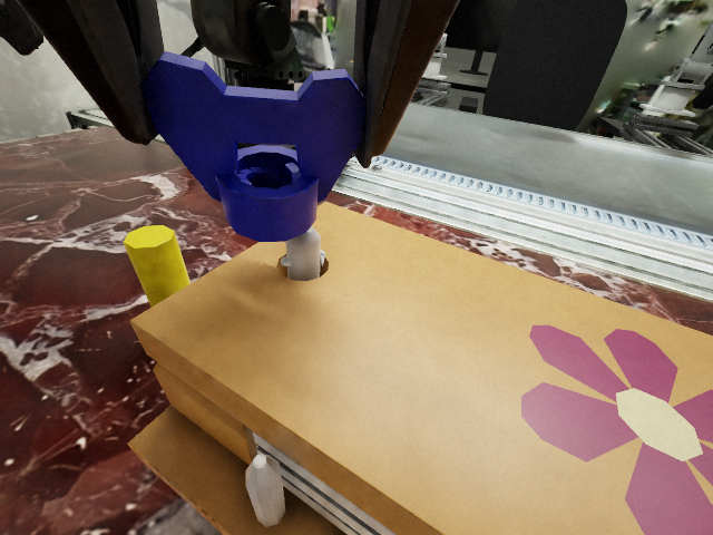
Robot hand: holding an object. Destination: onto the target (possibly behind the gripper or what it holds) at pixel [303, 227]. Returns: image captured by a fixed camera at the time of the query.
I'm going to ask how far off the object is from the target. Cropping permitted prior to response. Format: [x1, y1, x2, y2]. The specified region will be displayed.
[110, 40, 360, 290]
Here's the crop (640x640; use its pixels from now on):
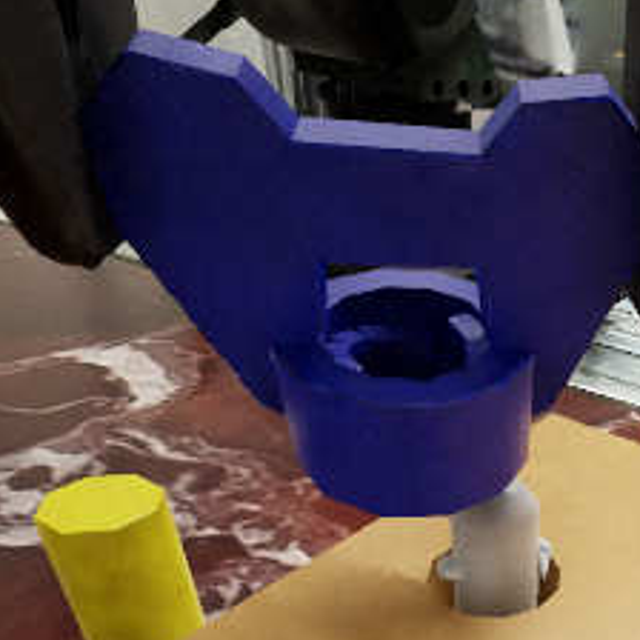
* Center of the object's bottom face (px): [416, 445]
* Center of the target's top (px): [494, 480]
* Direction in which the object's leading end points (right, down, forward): [-0.13, 0.66, 0.74]
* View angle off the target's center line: 59°
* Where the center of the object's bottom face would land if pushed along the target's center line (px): [419, 480]

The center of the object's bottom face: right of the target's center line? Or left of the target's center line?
Left

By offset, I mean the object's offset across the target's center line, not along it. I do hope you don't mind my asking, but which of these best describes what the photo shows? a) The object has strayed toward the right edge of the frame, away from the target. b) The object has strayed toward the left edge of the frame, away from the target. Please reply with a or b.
b

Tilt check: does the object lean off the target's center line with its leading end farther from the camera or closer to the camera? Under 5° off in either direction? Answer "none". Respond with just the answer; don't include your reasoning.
Farther
